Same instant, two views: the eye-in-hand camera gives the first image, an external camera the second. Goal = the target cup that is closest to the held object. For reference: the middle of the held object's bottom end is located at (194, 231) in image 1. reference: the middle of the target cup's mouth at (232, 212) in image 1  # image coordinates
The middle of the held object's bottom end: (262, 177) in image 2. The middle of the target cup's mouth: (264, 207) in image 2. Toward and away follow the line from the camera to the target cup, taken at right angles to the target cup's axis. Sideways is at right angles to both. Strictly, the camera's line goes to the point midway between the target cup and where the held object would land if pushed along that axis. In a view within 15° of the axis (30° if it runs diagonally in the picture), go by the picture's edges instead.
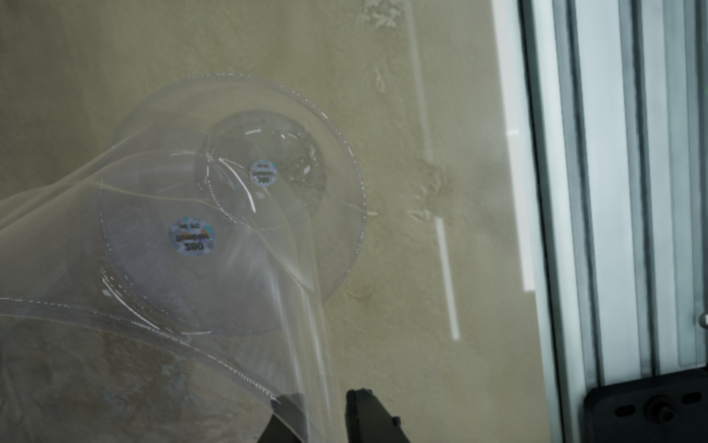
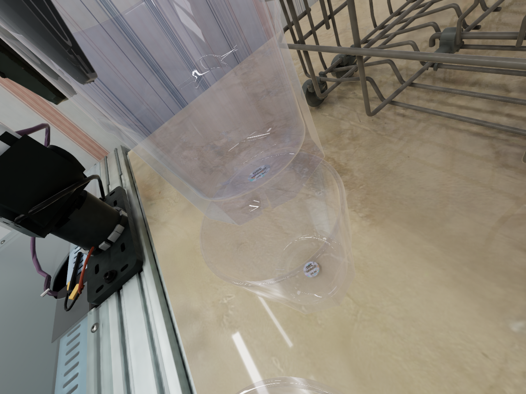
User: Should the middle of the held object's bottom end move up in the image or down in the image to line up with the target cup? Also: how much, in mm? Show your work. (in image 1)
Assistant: Leading end at (194, 231), target cup at (232, 212)
Gap along the axis ≈ 16.0 mm
Pushed straight in, it lands at (206, 218)
Its miss has a component of 6.5 px down in the image
Scale that way ≈ 3.21 px/mm
Offset = 6.5 / 3.21 = 2.0 mm
Answer: up, 2.0 mm
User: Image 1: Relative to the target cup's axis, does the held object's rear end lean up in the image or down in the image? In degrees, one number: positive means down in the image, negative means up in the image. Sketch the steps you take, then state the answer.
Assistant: Leading end at (194, 231)
50 mm back along its center line: (140, 353)
If it were straight, that would be at (133, 295)
The difference has a component of 61.8 px down in the image
At about 4.86 px/mm, that's 61.8 / 4.86 = 12.7 mm
Its rear end leans asin(12.7 / 50) = 15° that way, so its leading end points up in the image
Answer: 15
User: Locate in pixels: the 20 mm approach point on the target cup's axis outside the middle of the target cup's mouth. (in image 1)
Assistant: (219, 227)
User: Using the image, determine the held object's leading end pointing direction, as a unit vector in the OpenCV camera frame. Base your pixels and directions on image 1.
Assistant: [-0.04, -0.46, 0.89]
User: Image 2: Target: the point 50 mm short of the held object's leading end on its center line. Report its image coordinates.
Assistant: (197, 80)
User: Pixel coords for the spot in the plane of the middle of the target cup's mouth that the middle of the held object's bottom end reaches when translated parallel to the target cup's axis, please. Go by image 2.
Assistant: (275, 196)
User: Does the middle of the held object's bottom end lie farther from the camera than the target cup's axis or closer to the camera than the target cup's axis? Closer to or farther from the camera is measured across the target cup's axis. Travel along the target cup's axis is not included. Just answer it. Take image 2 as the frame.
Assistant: farther
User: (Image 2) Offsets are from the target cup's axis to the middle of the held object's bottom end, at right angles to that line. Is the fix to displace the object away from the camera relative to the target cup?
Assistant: No
